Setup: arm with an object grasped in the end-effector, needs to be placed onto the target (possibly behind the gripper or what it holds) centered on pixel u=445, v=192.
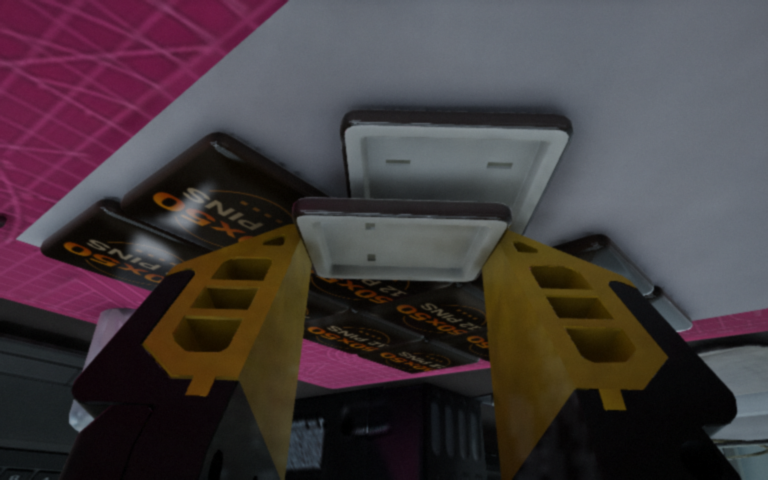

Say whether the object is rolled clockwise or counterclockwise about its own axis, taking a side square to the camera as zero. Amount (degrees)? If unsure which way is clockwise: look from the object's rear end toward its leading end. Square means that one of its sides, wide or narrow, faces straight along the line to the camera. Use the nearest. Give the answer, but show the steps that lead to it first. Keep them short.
Across its leading end, its midline runs from x=312, y=230 to x=485, y=234
Square to the camera, that would run from x=312, y=231 to x=485, y=233
So it's rolled about 2° clockwise
Final answer: 2 deg clockwise
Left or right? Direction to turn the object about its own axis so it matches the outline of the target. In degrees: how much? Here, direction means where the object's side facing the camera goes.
1 deg left
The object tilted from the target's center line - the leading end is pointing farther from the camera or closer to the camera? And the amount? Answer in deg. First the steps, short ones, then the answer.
If it were straight, the object would be seen about 61° from end-on
It's seen about 68° from end-on
Its rear end leans 68 - 61 = 7° farther from the camera, so its leading end points closer to the camera
Final answer: 7 deg closer
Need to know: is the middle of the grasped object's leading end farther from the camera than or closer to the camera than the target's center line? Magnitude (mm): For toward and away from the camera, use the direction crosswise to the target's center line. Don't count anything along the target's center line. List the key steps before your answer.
Leading end at x=398, y=232, target at x=445, y=192
Gap along the axis ≈ 4.6 mm
Pushed straight on, it lands at x=399, y=218
Its miss has a component of 24.9 px farther from the camera
Scale that way ≈ 2.02 px/mm
Offset = 24.9 / 2.02 = 12.3 mm
Final answer: 12.3 mm farther
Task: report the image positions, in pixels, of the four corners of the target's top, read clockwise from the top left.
x=337, y=121, x=582, y=127, x=522, y=242, x=351, y=237
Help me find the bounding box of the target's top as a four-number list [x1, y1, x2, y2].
[337, 121, 582, 242]
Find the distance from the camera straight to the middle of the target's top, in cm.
12.7 cm
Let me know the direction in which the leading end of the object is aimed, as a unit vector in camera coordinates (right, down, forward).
[0.02, -0.93, 0.36]
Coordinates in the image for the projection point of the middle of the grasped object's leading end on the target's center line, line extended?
x=446, y=208
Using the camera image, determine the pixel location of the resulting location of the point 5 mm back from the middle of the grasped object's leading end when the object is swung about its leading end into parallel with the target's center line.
x=398, y=248
